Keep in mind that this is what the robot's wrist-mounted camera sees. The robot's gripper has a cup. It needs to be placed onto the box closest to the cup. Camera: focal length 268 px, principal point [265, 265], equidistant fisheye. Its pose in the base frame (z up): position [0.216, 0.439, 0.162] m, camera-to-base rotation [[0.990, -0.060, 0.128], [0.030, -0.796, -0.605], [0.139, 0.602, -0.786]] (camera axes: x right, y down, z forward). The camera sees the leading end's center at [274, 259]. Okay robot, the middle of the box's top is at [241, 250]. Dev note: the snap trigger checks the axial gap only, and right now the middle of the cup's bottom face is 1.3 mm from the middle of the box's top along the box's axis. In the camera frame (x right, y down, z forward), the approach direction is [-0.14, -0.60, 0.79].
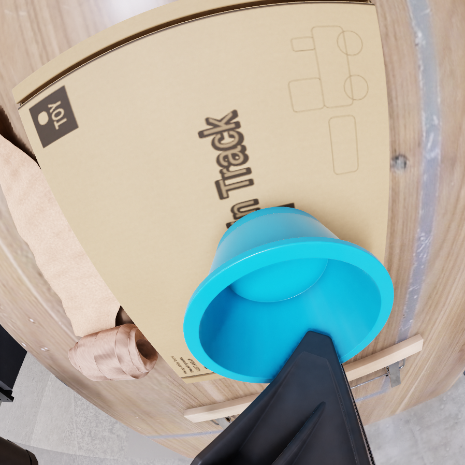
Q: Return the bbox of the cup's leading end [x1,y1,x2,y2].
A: [215, 206, 330, 301]
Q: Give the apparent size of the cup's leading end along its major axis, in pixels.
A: 117 px
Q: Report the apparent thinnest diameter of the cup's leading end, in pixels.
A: 93 px
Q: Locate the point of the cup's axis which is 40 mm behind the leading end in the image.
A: [293, 328]
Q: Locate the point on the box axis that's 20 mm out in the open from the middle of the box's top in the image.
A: [244, 279]
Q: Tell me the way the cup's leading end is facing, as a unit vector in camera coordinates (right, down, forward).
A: [-0.14, -0.62, 0.78]
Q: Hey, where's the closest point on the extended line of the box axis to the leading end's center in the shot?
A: [241, 251]
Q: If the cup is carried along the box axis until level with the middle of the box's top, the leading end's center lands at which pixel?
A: [274, 258]
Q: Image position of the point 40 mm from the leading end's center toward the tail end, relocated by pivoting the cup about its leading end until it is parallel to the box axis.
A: [293, 326]
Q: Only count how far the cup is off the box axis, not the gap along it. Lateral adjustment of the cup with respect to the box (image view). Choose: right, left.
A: Left
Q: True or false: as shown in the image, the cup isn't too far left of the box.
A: True
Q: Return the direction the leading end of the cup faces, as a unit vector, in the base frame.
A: [0.00, 0.02, -1.00]
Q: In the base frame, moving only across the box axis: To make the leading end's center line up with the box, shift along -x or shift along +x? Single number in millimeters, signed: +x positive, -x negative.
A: -15
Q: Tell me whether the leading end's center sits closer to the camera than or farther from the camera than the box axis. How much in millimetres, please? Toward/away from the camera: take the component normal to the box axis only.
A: farther, 8 mm
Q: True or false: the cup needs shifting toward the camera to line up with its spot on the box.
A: True
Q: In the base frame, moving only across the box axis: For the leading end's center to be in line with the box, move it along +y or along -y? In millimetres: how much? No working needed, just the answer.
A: +y, 6 mm
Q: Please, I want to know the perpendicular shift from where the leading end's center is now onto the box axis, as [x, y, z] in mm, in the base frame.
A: [-15.3, 5.6, 0.0]
